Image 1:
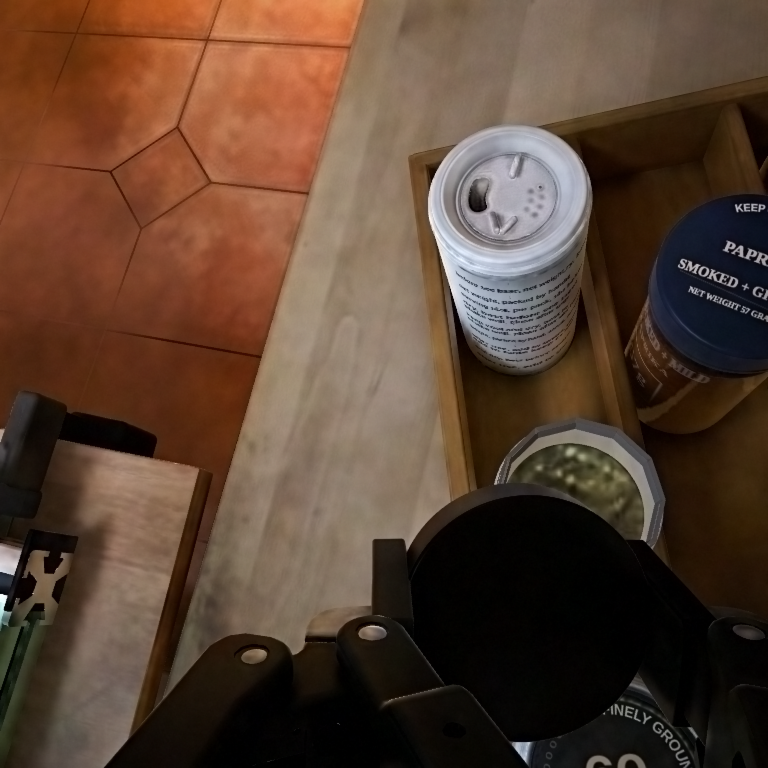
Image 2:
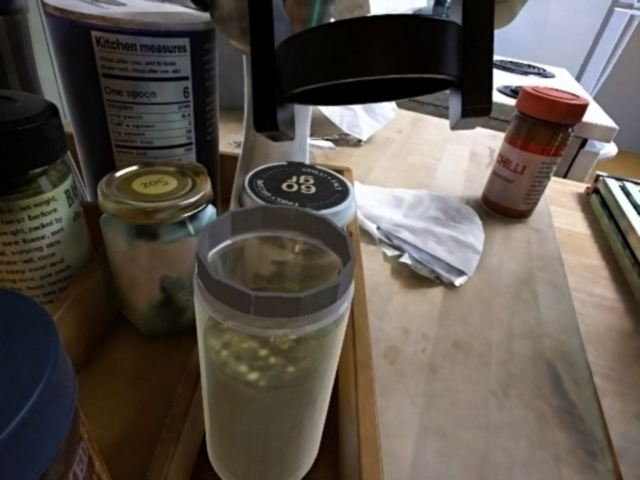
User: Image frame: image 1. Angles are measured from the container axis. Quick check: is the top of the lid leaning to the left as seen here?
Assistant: No.

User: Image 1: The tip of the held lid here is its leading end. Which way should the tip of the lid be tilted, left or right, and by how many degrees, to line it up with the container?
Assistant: Right, 13 degrees

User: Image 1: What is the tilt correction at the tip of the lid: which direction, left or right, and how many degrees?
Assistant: Right, 13°

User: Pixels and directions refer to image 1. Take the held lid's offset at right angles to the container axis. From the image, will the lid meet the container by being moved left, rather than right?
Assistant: No

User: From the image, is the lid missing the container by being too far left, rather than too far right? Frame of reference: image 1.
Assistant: Yes

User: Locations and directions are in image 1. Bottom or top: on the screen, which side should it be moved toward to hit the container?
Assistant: top

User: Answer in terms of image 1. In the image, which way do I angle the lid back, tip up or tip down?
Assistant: Tip down

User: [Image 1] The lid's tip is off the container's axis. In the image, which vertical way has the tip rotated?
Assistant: Up

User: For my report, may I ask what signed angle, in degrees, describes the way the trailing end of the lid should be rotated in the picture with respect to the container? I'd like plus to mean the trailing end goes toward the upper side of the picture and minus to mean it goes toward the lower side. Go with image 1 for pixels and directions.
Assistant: +20°
